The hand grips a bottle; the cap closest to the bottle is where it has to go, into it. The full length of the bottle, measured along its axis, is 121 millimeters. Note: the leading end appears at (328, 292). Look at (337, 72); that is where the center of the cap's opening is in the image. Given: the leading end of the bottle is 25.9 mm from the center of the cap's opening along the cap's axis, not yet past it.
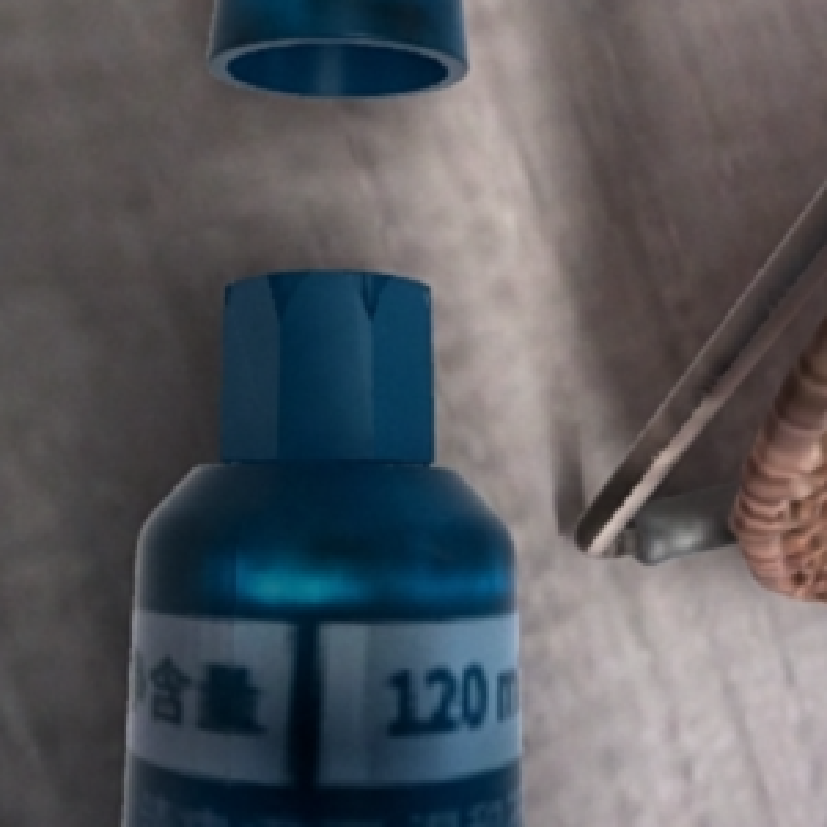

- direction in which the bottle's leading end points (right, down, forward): [0.01, -0.97, 0.25]
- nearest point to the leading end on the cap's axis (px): (332, 292)
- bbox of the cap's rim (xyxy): [227, 43, 448, 96]
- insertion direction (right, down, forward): [0.02, -1.00, 0.09]

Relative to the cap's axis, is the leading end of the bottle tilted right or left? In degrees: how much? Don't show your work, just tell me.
left, 0.8°
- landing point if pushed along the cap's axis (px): (333, 72)

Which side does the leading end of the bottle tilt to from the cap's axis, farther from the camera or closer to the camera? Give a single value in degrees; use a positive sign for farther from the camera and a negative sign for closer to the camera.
9.6

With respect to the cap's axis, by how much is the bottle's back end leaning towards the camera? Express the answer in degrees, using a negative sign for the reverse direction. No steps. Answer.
9.6
